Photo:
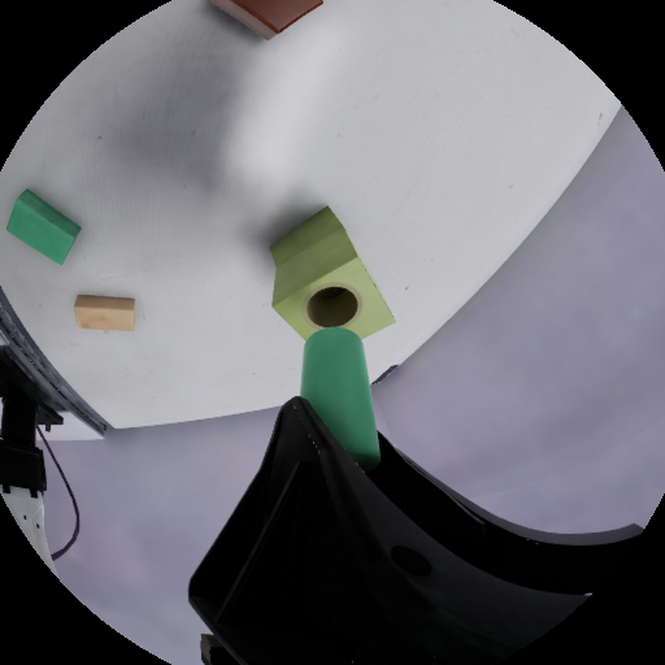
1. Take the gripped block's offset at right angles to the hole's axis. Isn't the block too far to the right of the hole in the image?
No
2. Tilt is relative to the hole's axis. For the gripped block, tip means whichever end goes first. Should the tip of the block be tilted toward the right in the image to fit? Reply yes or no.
no
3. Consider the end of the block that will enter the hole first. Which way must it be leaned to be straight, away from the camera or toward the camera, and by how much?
Toward the camera, 4°
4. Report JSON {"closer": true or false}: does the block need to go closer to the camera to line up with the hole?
{"closer": false}
